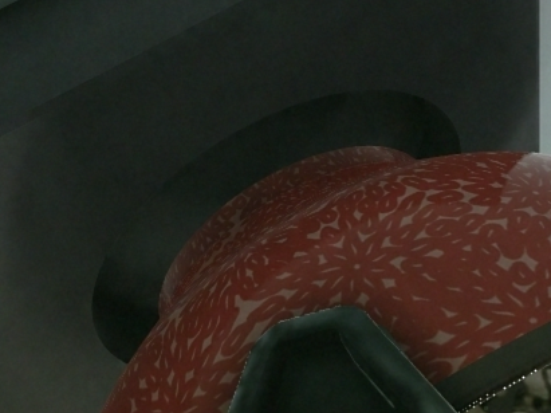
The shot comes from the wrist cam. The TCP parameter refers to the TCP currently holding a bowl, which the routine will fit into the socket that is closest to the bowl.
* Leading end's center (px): (299, 254)
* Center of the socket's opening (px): (289, 244)
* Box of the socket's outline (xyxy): [93, 90, 460, 372]
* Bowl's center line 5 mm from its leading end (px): (312, 276)
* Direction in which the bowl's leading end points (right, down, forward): [-0.47, -0.66, 0.58]
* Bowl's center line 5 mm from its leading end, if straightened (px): (312, 276)
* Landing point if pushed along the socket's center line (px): (285, 231)

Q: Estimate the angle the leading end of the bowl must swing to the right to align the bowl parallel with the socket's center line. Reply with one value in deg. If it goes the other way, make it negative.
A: 0

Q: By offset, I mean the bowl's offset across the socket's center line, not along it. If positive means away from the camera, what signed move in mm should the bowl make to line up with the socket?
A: +4 mm

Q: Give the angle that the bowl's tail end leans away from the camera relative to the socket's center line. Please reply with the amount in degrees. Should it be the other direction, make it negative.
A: -1
